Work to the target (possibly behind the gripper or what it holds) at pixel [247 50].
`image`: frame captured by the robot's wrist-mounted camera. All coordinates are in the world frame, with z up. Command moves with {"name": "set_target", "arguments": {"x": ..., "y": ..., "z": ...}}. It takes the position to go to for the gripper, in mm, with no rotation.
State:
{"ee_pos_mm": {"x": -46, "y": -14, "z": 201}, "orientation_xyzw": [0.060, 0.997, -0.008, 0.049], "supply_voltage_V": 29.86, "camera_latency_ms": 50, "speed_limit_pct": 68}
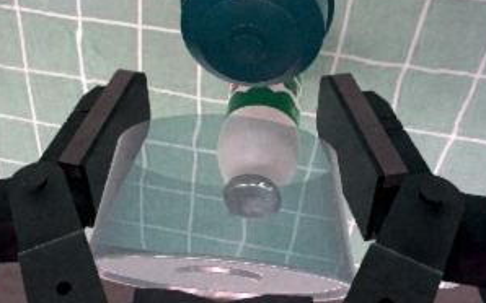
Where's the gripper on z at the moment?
201

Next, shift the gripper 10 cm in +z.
{"name": "set_target", "arguments": {"x": -46, "y": -14, "z": 301}}
